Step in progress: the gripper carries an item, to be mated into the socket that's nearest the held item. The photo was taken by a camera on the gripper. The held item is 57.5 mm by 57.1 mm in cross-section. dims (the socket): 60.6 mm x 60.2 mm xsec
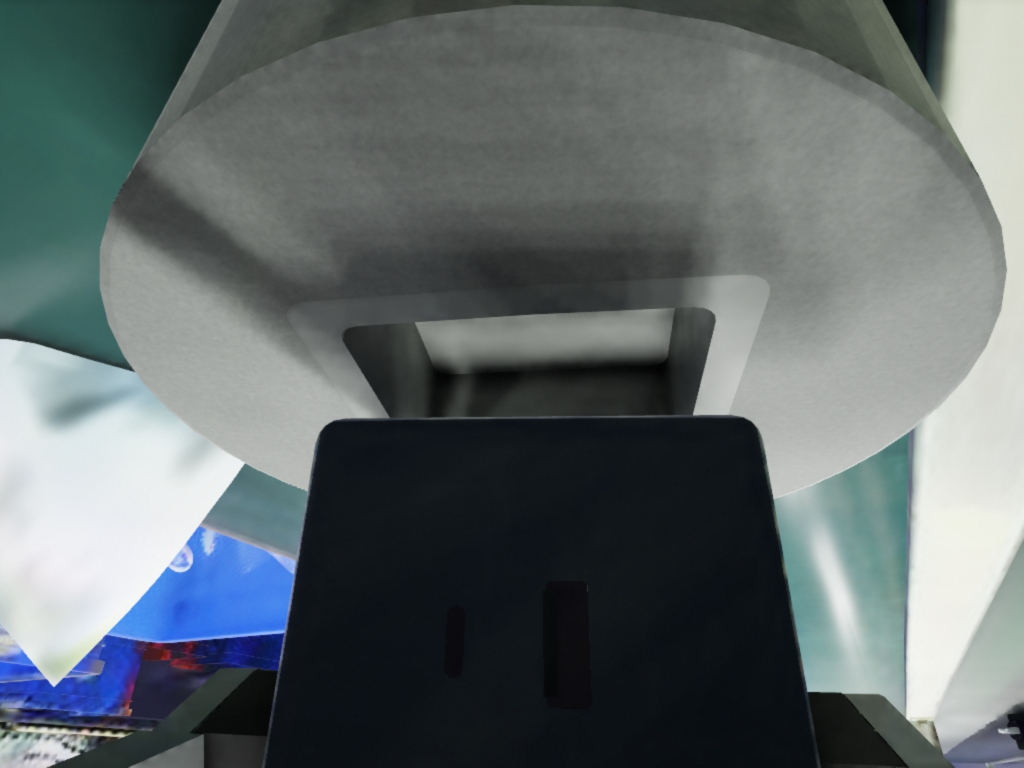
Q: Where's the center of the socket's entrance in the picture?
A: [537, 411]

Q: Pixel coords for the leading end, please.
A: [538, 473]

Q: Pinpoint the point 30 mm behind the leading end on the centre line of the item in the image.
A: [539, 670]

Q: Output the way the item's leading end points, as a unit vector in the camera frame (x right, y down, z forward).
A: [0.01, -0.90, 0.44]

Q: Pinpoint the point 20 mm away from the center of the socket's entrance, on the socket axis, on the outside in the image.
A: [536, 508]

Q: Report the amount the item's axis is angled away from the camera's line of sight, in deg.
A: 72°

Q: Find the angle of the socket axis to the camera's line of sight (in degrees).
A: 61°

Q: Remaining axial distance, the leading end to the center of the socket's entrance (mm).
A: 17 mm

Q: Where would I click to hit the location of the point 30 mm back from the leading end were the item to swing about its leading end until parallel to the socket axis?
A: [536, 668]

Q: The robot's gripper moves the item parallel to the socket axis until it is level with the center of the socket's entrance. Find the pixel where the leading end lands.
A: [539, 385]

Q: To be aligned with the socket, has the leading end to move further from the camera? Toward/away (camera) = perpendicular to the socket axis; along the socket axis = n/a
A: Yes

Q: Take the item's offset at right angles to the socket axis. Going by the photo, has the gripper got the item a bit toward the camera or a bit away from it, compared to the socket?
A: A bit toward the camera, 10 mm.

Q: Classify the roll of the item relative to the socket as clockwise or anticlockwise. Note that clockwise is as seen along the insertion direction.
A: Clockwise

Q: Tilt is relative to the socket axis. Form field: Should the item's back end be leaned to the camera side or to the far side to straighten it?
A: The back end should be leaned 6° to the camera side.

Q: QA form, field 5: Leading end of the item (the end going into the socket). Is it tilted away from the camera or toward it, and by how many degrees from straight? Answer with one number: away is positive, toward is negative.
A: -6°
